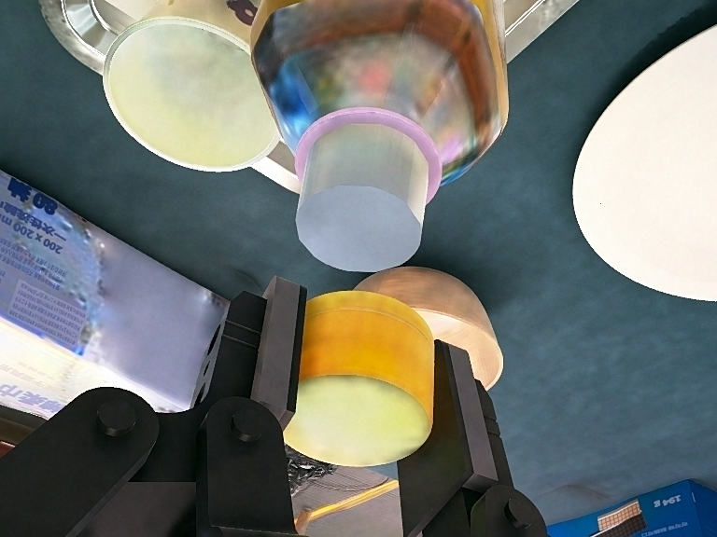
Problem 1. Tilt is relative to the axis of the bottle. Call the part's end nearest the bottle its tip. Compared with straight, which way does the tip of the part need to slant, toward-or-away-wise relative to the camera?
Toward the camera
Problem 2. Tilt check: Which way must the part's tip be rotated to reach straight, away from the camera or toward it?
The tip must be rotated 6.5° toward the camera.
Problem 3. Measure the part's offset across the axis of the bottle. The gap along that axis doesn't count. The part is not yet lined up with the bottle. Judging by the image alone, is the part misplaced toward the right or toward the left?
Toward the right
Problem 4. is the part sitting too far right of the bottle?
yes
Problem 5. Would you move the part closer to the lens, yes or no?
Yes
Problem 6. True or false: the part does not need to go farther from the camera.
True
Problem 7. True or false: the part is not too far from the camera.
False
